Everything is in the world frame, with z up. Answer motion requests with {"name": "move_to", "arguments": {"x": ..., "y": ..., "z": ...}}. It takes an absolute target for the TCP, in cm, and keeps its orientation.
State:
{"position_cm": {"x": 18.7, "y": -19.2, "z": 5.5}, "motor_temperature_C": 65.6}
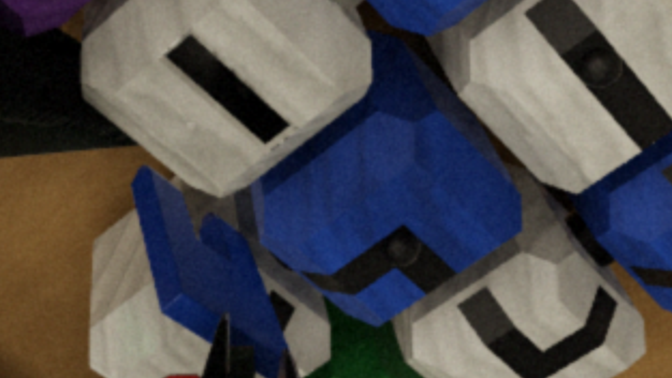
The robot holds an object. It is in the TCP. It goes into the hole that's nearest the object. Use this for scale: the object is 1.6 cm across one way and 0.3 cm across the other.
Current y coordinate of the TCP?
-19.2
